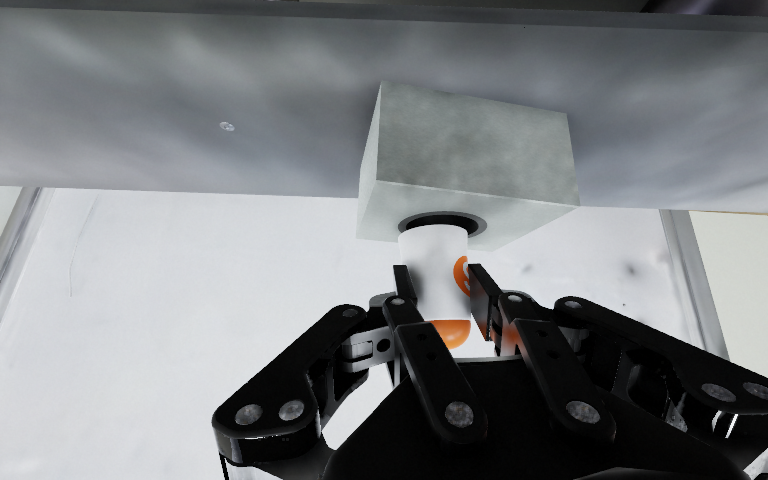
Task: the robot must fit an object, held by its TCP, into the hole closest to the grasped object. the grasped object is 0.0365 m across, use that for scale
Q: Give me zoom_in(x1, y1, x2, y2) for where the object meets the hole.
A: zoom_in(370, 170, 560, 360)
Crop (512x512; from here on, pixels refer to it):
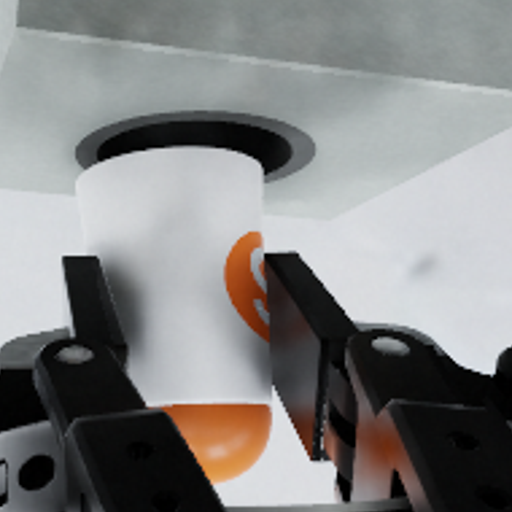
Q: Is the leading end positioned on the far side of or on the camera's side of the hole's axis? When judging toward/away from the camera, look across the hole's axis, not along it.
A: far side
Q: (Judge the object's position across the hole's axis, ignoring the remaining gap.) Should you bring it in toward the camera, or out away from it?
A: In toward the camera
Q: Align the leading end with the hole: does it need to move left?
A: no
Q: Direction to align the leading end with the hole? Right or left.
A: right
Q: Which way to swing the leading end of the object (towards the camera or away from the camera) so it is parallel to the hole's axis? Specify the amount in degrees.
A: 1 degree towards
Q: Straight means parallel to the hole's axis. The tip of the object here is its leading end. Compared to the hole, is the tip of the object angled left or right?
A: Left.
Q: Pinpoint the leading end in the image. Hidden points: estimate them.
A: (167, 180)
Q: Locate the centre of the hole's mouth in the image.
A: (192, 156)
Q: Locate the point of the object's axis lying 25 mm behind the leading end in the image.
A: (178, 305)
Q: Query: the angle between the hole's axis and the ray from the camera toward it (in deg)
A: 70
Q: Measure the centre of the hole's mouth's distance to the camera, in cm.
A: 17.4 cm
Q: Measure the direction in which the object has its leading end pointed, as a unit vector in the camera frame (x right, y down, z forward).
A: [-0.03, -0.95, 0.32]
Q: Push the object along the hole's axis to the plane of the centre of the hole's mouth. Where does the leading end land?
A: (167, 162)
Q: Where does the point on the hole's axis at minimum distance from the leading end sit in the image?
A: (193, 175)
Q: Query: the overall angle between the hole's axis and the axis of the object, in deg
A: 4
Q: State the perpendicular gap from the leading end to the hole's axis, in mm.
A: 6
